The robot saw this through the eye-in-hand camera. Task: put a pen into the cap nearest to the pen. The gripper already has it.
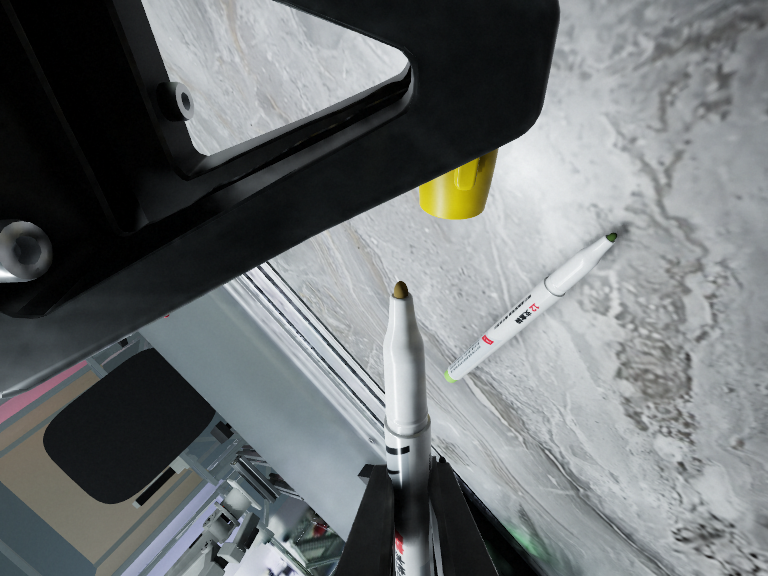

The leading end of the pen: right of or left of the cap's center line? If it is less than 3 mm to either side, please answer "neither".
Left
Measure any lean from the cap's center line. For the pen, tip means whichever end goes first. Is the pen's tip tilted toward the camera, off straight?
No.
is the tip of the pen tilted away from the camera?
yes
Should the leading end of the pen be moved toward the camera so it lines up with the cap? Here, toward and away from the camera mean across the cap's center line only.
No
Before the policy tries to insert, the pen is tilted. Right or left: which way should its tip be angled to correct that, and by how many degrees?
Right, 4.7 degrees
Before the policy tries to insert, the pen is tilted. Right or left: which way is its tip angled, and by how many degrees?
Left, 4.7 degrees
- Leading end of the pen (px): [400, 281]
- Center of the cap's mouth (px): [451, 204]
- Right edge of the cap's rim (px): [480, 205]
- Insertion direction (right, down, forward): [-0.01, -0.78, -0.63]
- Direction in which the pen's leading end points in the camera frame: [-0.06, -0.90, -0.43]
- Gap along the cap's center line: 12.0 mm
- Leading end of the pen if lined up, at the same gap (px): [445, 262]
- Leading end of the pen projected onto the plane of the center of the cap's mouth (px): [401, 221]
